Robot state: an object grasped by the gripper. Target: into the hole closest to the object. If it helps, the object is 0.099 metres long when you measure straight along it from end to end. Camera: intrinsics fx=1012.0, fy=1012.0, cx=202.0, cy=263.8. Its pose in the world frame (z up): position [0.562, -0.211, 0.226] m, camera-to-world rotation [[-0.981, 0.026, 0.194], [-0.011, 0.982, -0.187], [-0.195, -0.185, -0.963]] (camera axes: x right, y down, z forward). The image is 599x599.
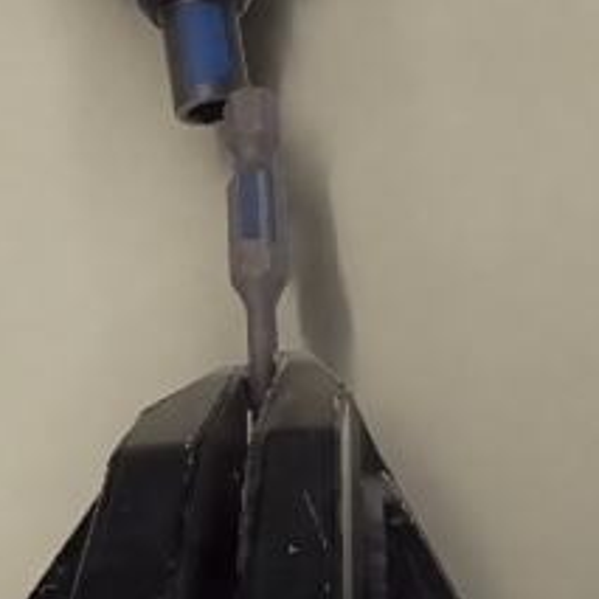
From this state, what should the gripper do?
Swing the object's back end 6° right and 12° away from the camera, pivoting on its leading end. Move the object 5 mm left and 5 mm away from the camera. Then guide it straight in.
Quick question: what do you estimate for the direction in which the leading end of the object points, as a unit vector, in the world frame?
[0.08, -0.97, -0.22]
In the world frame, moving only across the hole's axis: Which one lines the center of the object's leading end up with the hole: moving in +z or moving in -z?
-z
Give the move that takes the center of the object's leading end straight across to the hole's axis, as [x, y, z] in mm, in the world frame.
[5.4, 0.9, -4.4]
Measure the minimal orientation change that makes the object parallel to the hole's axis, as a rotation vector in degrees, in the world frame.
[-12, -2, 5]
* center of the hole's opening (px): [213, 111]
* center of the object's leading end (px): [250, 97]
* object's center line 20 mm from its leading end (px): [257, 239]
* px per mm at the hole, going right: 7.6
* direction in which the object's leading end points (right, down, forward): [-0.02, -0.91, 0.41]
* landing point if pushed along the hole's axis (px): [249, 91]
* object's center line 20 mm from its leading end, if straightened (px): [276, 249]
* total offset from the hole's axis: 7 mm
